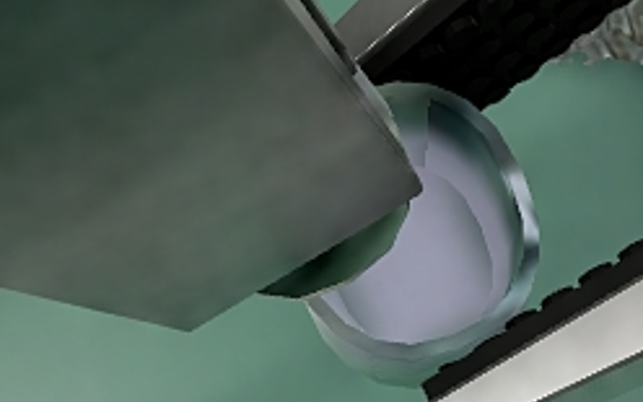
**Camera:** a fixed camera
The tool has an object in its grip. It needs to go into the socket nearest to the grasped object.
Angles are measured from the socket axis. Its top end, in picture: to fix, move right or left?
right
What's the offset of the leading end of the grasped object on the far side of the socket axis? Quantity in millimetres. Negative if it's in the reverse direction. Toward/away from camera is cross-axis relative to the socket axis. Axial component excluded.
4.6
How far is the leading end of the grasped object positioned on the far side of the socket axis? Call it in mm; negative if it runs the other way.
4.6
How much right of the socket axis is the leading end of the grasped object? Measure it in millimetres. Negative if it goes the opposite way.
-9.2
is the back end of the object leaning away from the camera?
no
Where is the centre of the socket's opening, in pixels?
(405, 215)
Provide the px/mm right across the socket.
11.0
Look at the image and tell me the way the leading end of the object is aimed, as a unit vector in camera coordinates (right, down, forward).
[0.29, 0.13, 0.95]
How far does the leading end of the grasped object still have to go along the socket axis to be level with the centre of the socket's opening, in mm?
5.0 mm
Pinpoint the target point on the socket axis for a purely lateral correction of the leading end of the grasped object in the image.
(403, 192)
